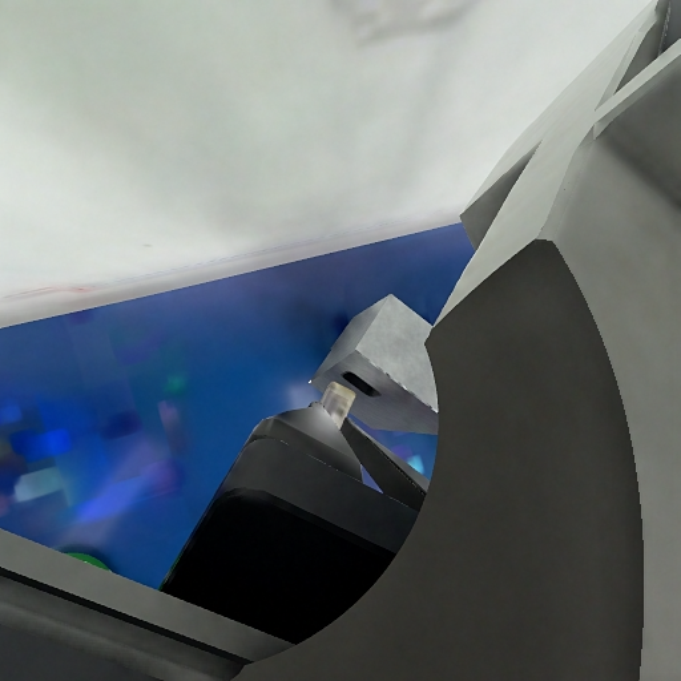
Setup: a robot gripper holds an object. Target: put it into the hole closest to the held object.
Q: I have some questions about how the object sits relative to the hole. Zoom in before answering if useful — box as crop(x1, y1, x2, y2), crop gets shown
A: crop(280, 320, 420, 460)
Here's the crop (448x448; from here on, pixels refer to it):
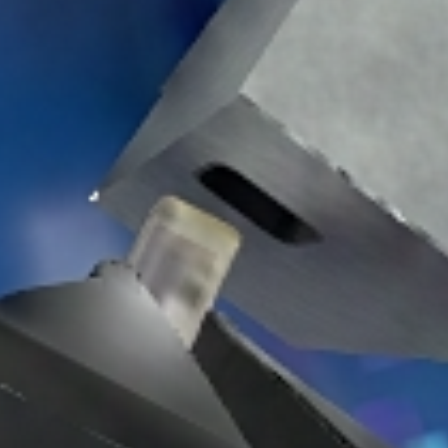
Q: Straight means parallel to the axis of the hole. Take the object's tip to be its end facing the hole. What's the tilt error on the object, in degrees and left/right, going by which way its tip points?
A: 7° left
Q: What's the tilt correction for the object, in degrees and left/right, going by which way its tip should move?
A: 7° right
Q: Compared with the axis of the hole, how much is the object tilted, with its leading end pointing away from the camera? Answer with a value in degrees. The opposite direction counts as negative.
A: -1
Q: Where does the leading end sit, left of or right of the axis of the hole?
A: left
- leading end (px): (199, 214)
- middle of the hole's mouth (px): (255, 206)
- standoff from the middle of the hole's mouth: 6.4 mm
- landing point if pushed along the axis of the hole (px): (220, 181)
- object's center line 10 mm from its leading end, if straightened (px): (165, 269)
